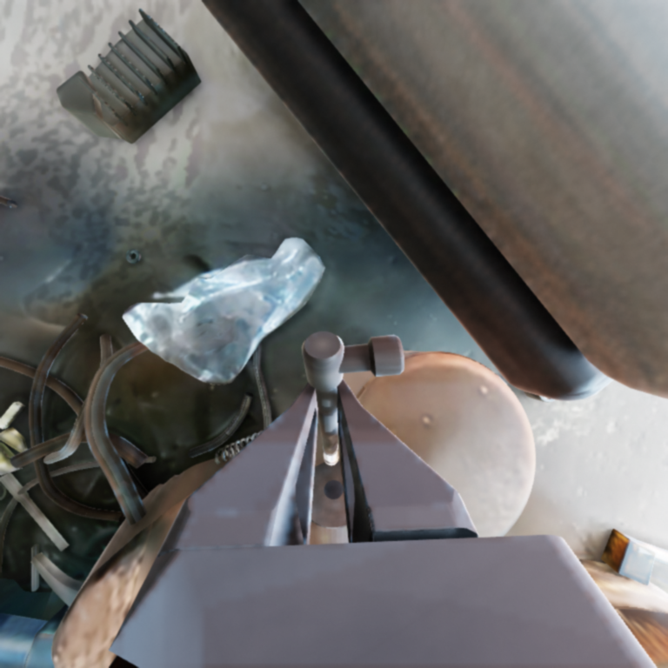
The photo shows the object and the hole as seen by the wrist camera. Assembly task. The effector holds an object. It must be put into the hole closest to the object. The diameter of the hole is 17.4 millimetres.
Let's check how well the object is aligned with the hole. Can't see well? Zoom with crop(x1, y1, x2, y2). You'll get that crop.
crop(280, 400, 430, 550)
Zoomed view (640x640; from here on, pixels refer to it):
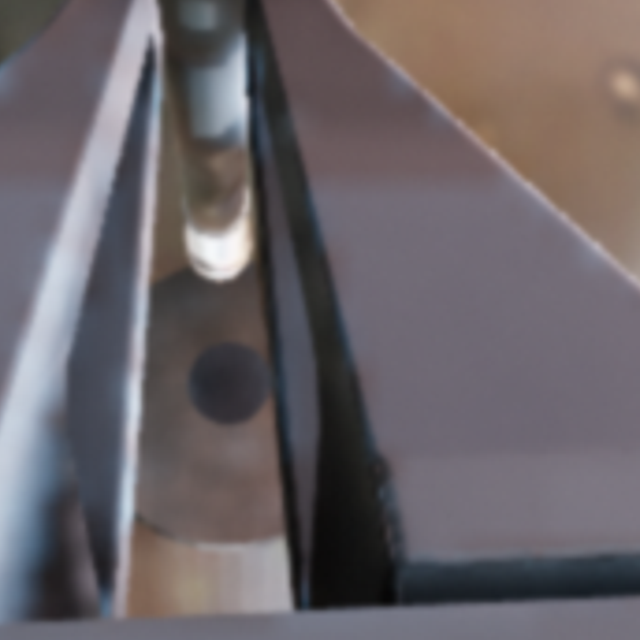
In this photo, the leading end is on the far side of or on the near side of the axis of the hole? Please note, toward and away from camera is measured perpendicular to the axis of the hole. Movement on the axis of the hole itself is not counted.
far side
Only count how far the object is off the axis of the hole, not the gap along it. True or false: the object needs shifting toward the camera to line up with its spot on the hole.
True
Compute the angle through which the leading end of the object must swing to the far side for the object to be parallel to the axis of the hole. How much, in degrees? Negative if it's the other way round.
-28.9
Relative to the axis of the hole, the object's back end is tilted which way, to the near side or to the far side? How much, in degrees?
near side, 28.9°
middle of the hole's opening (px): (229, 381)
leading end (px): (219, 245)
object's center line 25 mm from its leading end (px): (216, 209)
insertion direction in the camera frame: [0.03, 0.95, 0.31]
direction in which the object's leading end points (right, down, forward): [0.01, 0.69, 0.73]
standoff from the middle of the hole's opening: 29.0 mm
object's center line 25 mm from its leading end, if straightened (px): (214, 148)
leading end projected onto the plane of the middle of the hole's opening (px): (224, 349)
